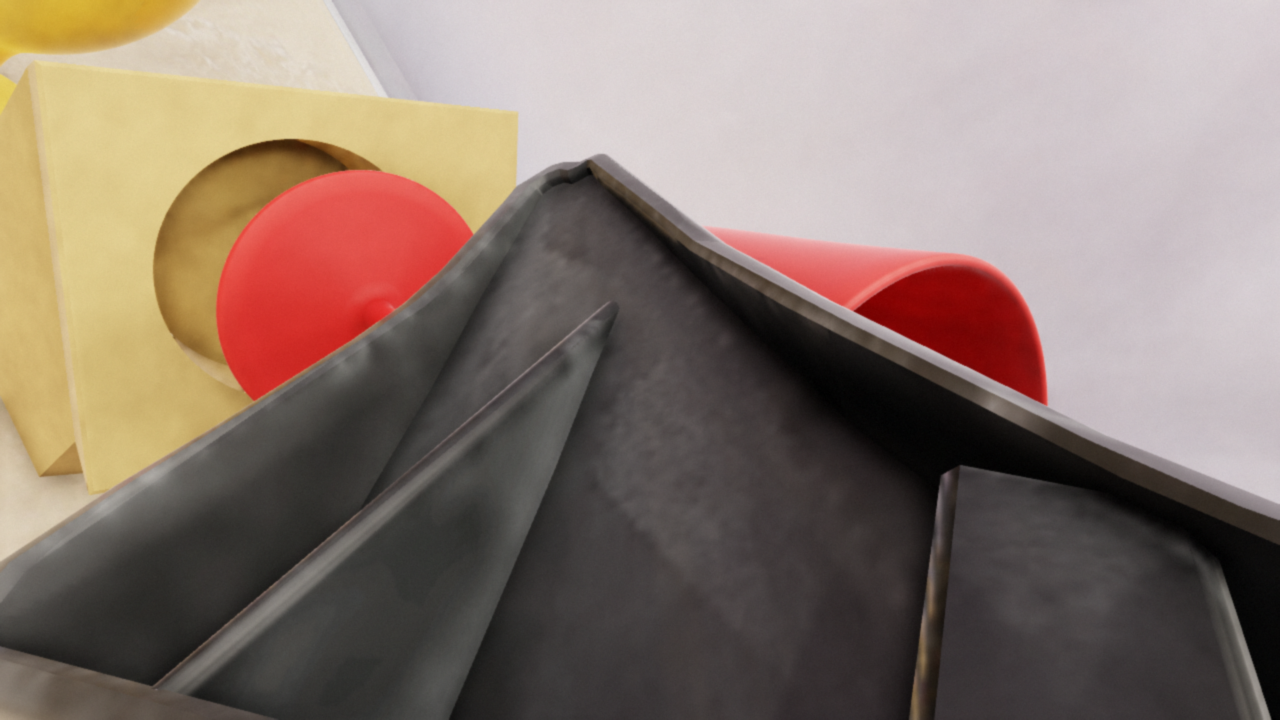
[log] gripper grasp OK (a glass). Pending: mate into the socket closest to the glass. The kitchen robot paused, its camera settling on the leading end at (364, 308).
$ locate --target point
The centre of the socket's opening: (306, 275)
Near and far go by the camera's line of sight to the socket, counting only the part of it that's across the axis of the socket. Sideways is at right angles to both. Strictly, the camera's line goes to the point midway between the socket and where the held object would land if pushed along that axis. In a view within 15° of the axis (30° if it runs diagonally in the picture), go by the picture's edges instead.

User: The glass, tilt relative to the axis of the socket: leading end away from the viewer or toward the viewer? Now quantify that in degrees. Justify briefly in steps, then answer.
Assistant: If it were straight, the glass would be seen about 23° from end-on
It's seen about 24° from end-on
Its back end leans 24 - 23 = 1° away from the viewer, so its leading end points toward the viewer
So: 1° toward
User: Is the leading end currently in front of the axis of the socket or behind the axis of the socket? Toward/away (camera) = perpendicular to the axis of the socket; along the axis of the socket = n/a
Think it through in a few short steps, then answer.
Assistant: Leading end at (364, 308), socket at (306, 275)
Gap along the axis ≈ 24.6 mm
Pushed straight in, it lands at (335, 292)
Its miss has a component of 33.4 px away from the viewer
Scale that way ≈ 3.4 px/mm
Offset = 33.4 / 3.4 = 9.8 mm
So: behind
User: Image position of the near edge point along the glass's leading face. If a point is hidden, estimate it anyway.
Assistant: (235, 237)
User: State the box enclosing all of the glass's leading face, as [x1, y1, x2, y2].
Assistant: [214, 170, 484, 435]
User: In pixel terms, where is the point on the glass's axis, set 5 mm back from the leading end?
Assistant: (371, 312)
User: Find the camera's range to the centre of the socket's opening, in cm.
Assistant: 24.7 cm
